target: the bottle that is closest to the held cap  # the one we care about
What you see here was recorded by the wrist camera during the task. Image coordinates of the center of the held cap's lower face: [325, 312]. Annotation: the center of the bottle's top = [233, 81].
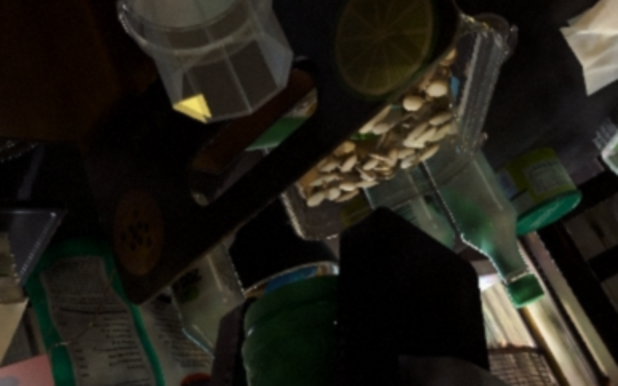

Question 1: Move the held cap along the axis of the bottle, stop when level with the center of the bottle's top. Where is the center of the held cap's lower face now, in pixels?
[237, 110]

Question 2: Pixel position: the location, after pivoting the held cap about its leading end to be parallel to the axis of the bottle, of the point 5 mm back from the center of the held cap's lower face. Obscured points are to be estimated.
[338, 341]

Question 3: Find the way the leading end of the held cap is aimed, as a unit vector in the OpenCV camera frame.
[-0.15, -0.87, 0.47]

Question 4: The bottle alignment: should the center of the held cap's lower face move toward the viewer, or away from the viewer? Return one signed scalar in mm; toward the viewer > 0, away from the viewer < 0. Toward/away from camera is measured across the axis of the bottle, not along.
+7.9

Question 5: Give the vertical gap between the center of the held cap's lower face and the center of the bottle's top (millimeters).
38.7 mm

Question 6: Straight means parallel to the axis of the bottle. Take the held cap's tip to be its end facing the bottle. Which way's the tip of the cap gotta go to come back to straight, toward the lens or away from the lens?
Toward

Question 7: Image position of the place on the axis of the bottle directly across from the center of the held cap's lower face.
[328, 296]

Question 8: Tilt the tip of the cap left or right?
Left

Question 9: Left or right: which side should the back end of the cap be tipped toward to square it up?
Right

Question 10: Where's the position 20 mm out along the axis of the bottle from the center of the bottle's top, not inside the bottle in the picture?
[279, 185]
